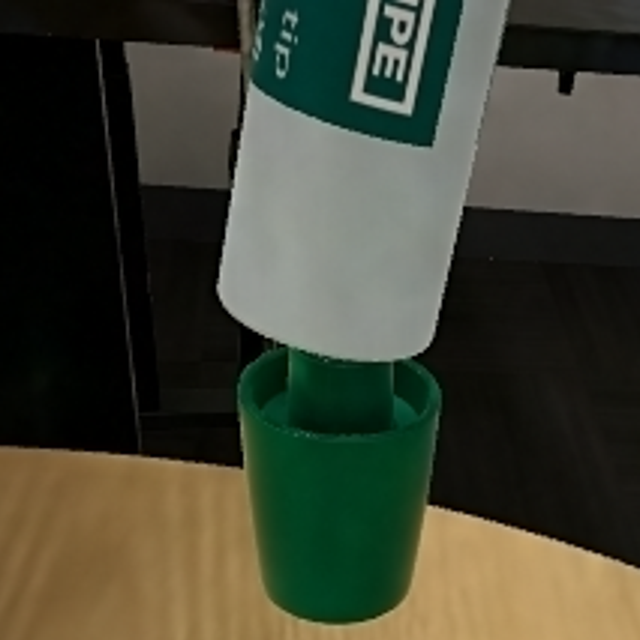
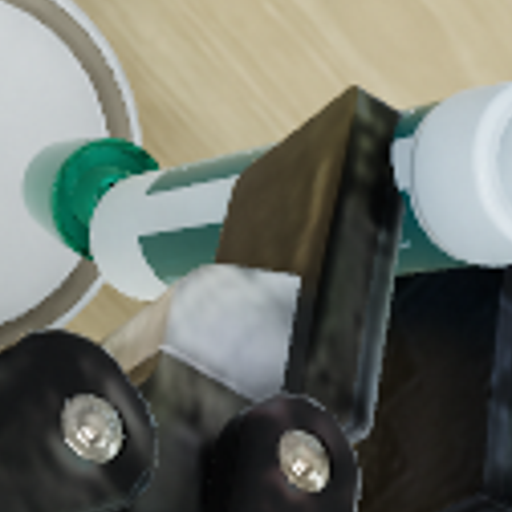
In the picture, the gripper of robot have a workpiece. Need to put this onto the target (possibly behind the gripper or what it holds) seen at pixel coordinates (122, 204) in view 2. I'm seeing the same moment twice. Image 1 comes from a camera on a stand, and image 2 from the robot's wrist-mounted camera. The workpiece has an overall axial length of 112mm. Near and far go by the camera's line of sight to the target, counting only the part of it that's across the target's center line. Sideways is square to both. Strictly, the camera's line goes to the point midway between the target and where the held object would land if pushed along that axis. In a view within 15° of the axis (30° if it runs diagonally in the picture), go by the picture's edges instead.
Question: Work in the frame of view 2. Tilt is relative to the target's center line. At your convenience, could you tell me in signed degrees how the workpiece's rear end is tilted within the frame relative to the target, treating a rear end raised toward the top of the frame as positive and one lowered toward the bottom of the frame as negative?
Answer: +10.7°
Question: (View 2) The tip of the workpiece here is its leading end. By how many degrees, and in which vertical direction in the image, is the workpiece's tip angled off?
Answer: 10.7° down
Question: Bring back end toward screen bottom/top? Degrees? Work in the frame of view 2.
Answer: Toward screen bottom, 10.7°
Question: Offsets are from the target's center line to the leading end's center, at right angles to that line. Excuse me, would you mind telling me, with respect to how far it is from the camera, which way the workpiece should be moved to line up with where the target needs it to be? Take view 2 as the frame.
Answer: Nearer the camera
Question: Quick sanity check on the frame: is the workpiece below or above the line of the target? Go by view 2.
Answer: Below
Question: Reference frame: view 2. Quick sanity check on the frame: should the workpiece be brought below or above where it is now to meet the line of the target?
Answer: Above
